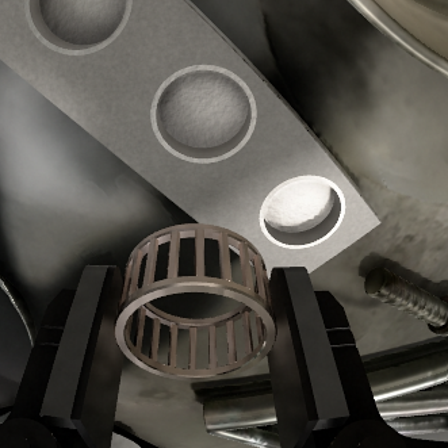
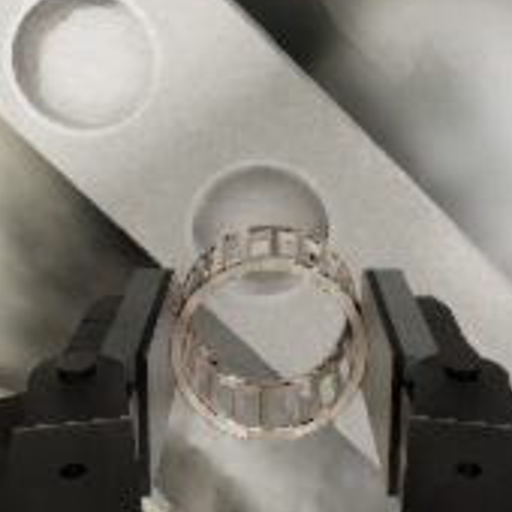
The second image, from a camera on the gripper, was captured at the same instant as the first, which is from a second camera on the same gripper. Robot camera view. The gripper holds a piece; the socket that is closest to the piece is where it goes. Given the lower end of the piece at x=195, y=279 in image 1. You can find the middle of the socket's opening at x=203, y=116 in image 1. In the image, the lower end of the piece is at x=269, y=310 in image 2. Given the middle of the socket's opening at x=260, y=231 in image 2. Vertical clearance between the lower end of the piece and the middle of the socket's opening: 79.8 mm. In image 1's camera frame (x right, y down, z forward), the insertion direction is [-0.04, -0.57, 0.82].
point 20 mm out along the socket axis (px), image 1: x=204, y=136
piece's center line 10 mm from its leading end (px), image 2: x=269, y=332
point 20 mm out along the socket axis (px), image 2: x=259, y=255
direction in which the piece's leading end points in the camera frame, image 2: [-0.02, -0.22, 0.98]
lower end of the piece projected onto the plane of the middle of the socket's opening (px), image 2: x=273, y=195
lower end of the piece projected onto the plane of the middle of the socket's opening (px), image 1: x=195, y=140
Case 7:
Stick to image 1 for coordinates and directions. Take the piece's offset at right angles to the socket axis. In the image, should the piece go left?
No
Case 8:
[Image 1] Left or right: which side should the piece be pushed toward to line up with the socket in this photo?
right
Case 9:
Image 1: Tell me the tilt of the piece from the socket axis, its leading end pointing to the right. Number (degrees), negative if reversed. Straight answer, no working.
1.0
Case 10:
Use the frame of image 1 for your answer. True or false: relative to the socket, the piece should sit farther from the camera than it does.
False
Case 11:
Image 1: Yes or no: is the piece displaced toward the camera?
No
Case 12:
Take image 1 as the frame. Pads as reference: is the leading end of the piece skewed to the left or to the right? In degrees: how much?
right, 0.1°
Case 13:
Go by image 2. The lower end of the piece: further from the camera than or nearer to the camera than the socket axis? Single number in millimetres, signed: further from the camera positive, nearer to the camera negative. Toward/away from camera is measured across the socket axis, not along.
-10.7
